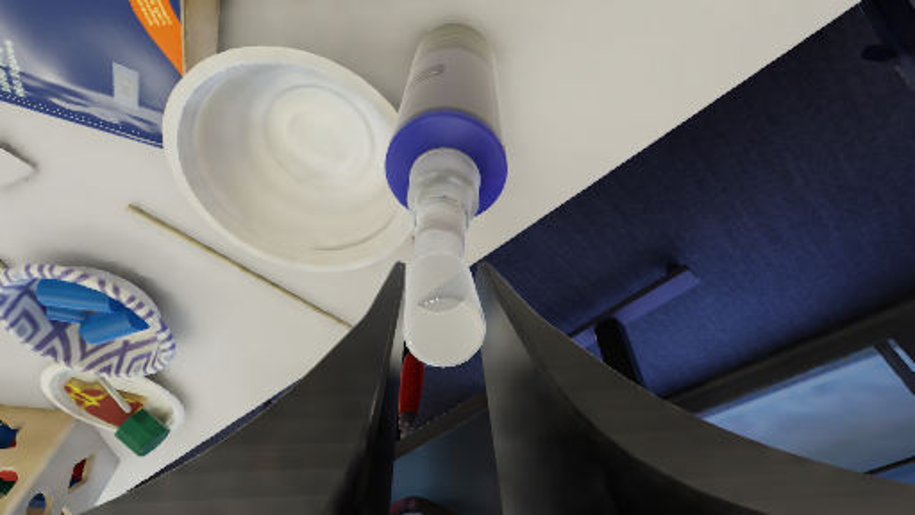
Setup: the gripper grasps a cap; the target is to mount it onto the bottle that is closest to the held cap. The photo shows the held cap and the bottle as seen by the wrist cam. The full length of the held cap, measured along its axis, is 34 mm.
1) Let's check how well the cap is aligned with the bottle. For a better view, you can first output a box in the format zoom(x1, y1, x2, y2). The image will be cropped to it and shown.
zoom(310, 190, 550, 430)
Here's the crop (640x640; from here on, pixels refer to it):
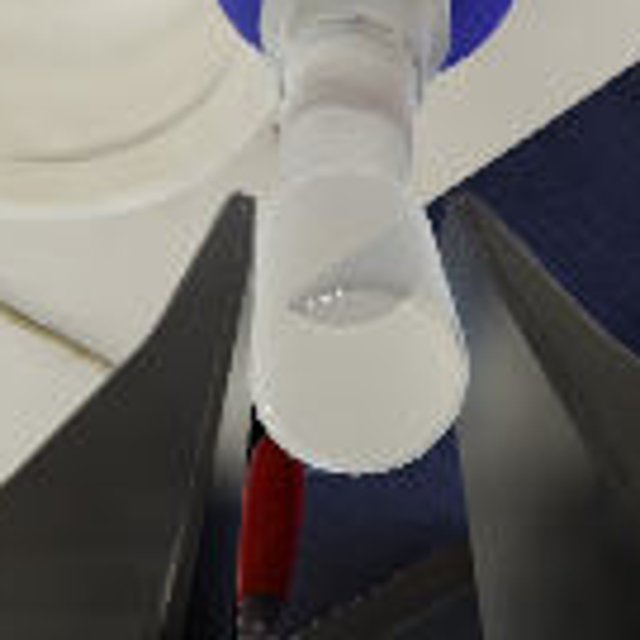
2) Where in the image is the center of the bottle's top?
[343, 165]
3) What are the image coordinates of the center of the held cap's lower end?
[344, 250]
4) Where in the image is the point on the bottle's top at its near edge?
[347, 108]
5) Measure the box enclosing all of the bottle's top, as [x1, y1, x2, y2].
[273, 109, 412, 218]
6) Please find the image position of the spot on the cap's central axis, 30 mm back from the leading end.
[358, 363]
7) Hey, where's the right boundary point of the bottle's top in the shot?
[413, 170]
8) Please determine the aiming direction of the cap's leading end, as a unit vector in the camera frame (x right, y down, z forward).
[-0.08, -0.32, 0.94]
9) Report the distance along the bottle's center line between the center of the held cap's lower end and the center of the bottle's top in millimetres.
6 mm
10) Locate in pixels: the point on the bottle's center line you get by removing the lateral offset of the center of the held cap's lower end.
[340, 198]
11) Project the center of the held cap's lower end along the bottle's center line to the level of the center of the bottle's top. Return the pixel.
[346, 217]
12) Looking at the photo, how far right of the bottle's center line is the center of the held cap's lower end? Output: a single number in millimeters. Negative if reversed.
1
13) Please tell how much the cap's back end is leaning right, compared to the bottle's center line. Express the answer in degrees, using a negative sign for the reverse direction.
4
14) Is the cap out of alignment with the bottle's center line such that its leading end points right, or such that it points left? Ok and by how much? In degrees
Left, 4°
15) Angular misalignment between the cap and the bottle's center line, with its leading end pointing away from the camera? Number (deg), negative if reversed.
22
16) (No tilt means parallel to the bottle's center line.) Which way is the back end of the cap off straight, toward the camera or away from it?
Toward the camera, by 22°.
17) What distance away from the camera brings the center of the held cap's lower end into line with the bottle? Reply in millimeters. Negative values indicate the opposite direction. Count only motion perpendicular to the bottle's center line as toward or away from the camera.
-8
